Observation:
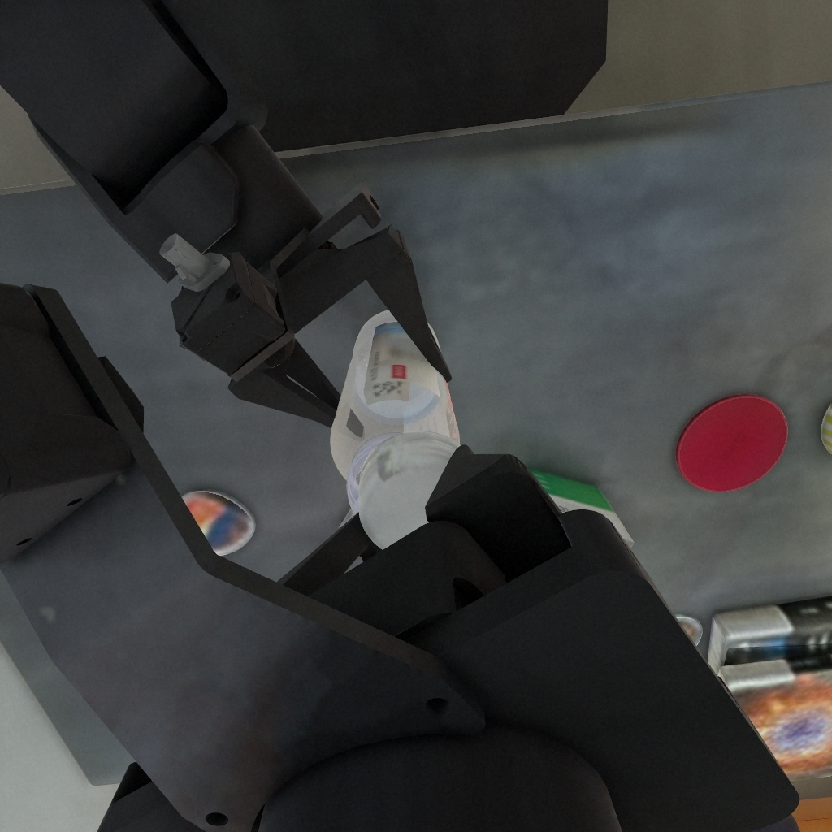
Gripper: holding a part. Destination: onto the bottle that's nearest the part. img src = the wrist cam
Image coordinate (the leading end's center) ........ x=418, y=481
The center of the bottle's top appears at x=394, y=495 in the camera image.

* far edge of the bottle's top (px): x=395, y=533
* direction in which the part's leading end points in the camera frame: [-0.02, -0.41, 0.91]
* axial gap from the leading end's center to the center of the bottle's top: 4.0 mm
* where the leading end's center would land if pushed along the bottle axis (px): x=418, y=475
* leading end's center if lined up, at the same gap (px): x=394, y=501
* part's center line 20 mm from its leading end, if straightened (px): x=420, y=514

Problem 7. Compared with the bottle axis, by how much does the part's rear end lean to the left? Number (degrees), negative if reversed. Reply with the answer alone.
0

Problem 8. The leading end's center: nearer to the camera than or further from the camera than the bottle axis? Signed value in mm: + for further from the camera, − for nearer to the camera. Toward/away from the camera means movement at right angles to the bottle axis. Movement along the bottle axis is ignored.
-8.4

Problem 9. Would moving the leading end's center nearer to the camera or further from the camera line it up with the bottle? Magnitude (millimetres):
further, 8.4 mm

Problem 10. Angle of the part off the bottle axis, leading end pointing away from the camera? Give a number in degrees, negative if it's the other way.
0
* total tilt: 0°
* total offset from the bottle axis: 12.2 mm
